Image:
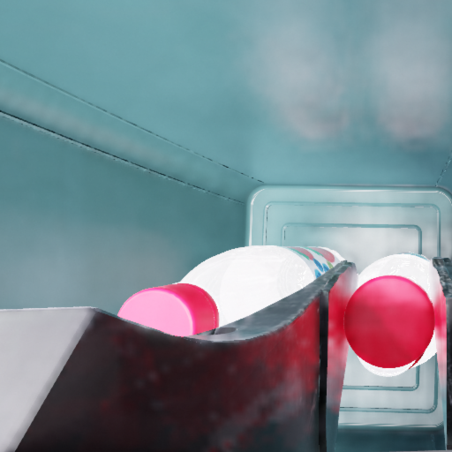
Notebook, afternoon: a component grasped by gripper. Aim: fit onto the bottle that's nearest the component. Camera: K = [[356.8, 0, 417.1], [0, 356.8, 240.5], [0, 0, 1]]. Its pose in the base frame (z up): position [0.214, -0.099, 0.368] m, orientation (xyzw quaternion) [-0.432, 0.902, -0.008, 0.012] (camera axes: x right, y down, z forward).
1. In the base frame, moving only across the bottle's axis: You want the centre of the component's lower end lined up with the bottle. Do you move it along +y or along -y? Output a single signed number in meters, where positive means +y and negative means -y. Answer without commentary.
+0.0084
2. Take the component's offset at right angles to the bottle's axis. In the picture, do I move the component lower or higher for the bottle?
Move it lower in the picture.
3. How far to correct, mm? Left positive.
2.2 mm
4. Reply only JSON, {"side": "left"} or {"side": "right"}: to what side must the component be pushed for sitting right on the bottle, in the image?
{"side": "left"}
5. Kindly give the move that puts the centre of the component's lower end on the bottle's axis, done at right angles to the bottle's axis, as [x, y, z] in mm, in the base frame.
[-7.0, 8.4, 0.0]
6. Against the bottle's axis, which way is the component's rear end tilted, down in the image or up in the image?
Up
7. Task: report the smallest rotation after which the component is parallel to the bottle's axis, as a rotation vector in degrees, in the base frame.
[-3, -4, 0]
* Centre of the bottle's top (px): x=387, y=344
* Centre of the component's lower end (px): x=392, y=317
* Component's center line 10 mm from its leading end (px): x=389, y=320
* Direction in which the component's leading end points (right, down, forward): [0.02, 0.12, 0.99]
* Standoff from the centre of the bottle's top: 0.0032 m
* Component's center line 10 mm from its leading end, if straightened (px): x=389, y=323
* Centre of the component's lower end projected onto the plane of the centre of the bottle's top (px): x=393, y=316
